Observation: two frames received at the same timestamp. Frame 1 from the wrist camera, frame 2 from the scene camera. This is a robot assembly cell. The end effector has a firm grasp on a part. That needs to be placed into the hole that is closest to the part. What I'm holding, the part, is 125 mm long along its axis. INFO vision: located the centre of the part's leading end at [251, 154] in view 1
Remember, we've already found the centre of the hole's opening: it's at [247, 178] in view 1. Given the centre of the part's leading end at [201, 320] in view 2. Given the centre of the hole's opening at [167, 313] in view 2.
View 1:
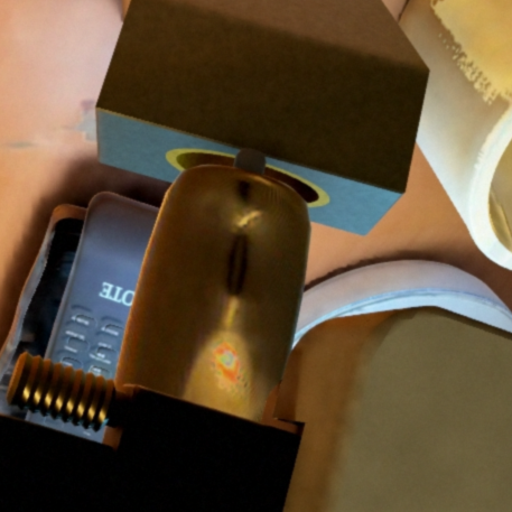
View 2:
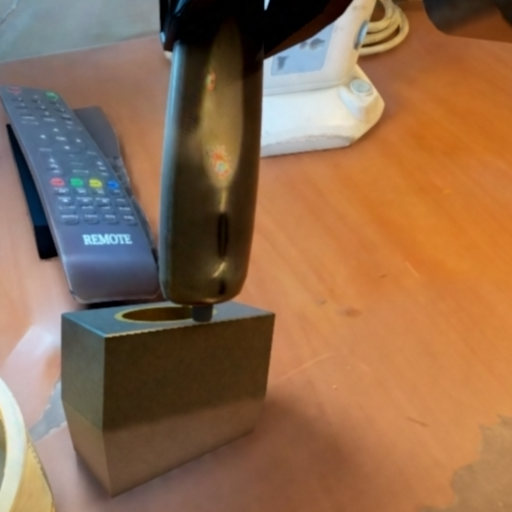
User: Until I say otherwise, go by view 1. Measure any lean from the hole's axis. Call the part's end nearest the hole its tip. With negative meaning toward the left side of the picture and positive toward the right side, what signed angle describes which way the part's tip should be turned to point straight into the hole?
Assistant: +1.6°
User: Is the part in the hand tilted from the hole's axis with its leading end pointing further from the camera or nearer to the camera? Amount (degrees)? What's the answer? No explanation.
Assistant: further, 0.7°
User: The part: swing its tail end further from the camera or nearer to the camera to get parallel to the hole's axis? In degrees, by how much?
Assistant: further, 0.7°
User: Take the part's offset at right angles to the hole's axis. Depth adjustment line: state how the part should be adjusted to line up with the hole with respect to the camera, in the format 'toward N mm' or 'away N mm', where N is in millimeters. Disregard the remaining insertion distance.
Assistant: away 18.9 mm
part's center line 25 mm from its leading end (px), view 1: [229, 250]
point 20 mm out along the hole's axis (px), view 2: [170, 261]
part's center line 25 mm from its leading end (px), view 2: [206, 249]
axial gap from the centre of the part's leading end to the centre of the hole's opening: 1.8 mm
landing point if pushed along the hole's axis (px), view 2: [201, 324]
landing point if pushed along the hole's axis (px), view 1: [253, 148]
